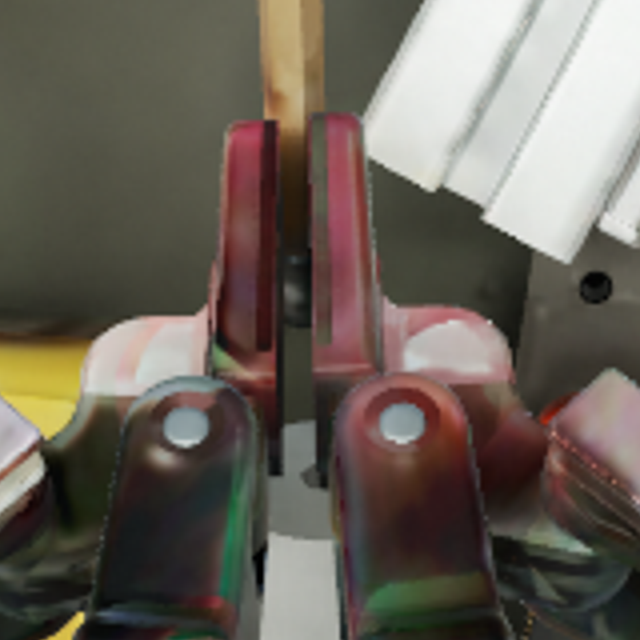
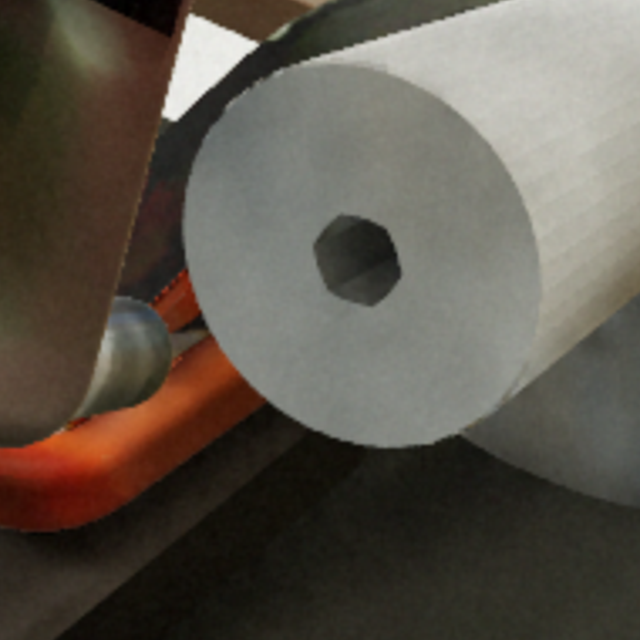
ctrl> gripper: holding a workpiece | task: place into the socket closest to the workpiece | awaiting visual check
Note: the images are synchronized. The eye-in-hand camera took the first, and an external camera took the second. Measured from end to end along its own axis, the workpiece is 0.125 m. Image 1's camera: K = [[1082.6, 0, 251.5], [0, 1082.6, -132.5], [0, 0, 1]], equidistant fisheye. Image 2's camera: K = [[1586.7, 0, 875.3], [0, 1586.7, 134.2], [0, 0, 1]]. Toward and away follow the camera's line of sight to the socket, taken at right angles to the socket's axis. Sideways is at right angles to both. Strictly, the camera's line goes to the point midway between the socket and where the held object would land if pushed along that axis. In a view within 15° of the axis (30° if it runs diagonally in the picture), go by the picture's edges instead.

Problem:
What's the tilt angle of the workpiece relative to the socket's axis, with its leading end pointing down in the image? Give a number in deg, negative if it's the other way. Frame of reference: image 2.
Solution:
12
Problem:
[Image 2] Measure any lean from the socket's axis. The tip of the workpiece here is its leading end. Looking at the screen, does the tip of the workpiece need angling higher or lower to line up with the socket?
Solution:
Higher
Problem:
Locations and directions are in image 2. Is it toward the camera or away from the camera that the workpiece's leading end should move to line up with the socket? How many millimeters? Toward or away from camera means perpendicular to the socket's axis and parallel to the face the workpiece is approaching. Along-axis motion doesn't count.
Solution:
Away, 5 mm
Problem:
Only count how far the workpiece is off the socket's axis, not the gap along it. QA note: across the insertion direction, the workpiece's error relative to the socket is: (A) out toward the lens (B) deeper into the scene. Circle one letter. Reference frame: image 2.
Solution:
A
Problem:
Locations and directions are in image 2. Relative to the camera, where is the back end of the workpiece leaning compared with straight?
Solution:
Toward the camera
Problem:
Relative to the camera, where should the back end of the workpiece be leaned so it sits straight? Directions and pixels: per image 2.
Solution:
Away from the camera
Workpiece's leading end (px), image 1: [302, 315]
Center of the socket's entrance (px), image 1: [327, 476]
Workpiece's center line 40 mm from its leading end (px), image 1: [292, 57]
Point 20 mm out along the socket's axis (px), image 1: [325, 364]
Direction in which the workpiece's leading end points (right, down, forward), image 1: [0.05, 0.95, 0.30]
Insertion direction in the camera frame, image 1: [0.04, 1.00, 0.06]
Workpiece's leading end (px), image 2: [131, 351]
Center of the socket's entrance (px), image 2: [357, 260]
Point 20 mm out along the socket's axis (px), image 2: [196, 346]
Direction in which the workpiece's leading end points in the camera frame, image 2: [0.22, 0.02, 0.98]
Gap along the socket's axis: 30 mm
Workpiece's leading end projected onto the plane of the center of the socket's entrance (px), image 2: [390, 219]
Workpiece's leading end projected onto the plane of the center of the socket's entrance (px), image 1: [306, 491]
